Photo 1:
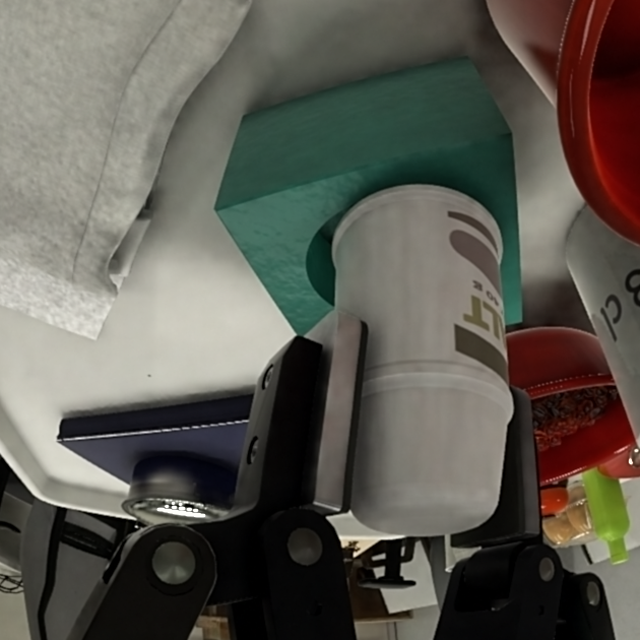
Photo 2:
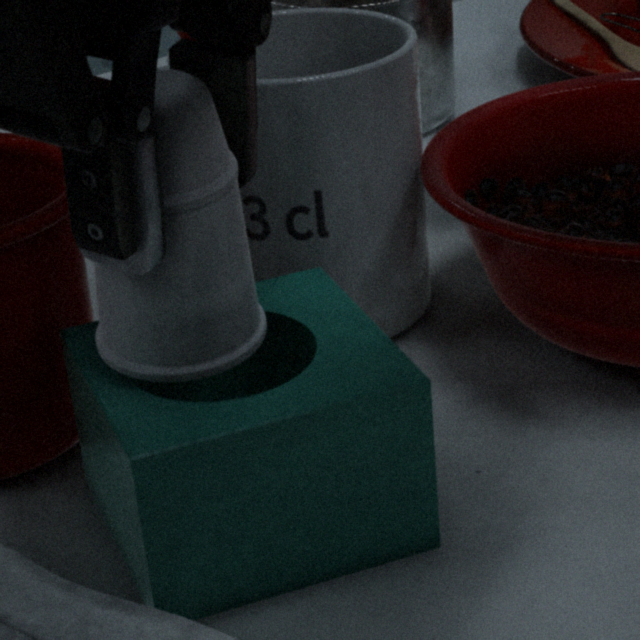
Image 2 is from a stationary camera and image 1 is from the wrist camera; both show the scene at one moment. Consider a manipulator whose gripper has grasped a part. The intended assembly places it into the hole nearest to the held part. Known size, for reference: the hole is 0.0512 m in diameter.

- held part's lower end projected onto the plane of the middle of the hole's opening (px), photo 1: (415, 240)
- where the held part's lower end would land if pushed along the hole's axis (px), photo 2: (183, 348)
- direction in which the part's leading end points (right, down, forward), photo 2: [0.06, 0.84, 0.54]
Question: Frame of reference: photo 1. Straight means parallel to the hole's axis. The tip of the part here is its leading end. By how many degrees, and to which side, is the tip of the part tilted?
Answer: 6° to the right
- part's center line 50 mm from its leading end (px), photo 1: (421, 422)
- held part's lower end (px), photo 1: (417, 250)
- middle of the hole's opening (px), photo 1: (394, 265)
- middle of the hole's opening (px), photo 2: (220, 353)
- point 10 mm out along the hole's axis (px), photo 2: (216, 319)
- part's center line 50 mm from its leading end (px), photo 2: (160, 167)
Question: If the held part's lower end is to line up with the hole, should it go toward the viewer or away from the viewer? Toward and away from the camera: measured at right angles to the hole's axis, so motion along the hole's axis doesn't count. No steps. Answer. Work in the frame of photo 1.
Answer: away
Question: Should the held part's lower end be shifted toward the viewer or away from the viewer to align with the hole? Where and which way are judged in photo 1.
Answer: away
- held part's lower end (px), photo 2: (181, 334)
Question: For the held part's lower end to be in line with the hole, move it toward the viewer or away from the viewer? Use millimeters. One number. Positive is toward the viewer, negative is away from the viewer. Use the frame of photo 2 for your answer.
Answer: 6
